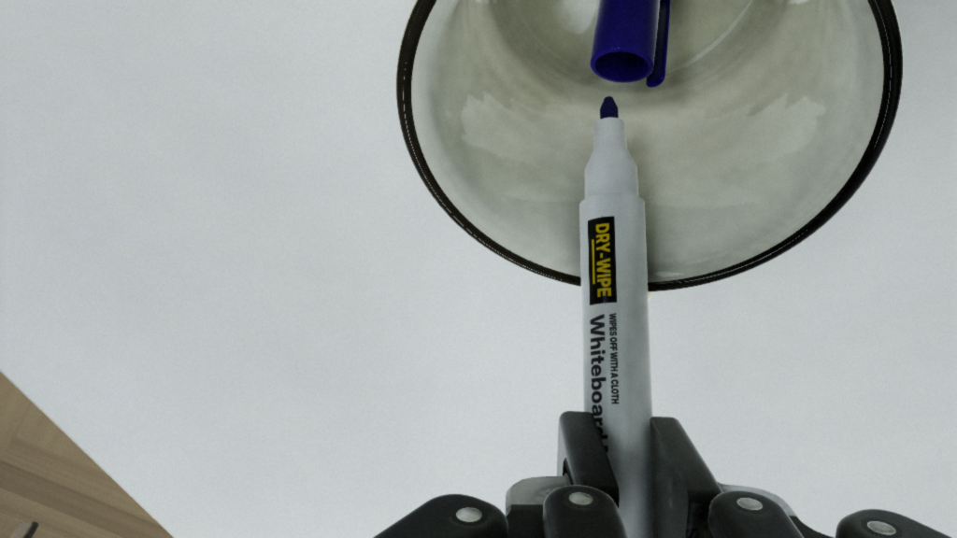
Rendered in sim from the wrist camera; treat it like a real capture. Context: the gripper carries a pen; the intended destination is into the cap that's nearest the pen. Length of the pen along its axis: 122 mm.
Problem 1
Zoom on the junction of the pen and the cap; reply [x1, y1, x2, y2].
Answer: [520, 10, 710, 200]
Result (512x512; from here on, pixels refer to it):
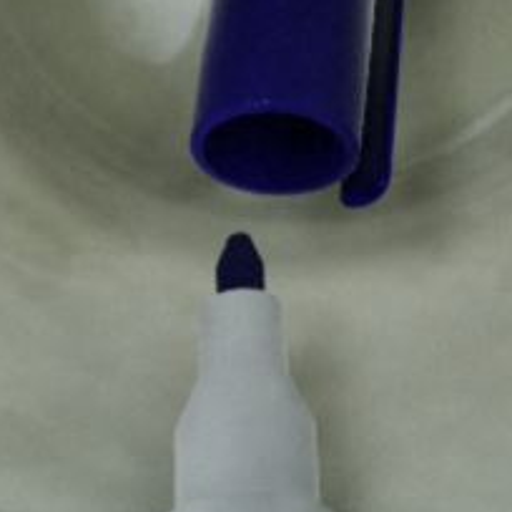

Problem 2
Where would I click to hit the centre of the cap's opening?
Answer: [273, 152]

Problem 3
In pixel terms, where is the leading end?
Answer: [238, 233]

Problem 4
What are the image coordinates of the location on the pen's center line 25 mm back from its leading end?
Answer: [246, 487]

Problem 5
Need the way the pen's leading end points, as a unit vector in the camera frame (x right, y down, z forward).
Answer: [0.02, -0.96, 0.28]

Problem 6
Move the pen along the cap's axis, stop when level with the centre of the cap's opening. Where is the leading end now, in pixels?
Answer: [248, 152]

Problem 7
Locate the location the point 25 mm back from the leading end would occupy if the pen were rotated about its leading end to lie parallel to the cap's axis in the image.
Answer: [208, 485]

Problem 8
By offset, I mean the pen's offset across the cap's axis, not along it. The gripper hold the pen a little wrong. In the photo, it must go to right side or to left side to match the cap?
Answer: Right side

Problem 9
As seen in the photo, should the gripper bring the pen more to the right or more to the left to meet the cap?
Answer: It should bring it more to the right.

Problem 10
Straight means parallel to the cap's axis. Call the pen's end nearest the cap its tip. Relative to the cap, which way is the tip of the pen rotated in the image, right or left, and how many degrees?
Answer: Left, 8 degrees

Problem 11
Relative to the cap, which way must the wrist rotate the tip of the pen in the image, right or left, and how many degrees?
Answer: Right, 8 degrees

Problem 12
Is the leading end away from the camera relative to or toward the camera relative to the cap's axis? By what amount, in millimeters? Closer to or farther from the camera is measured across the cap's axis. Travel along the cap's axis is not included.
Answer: away, 0.4 mm
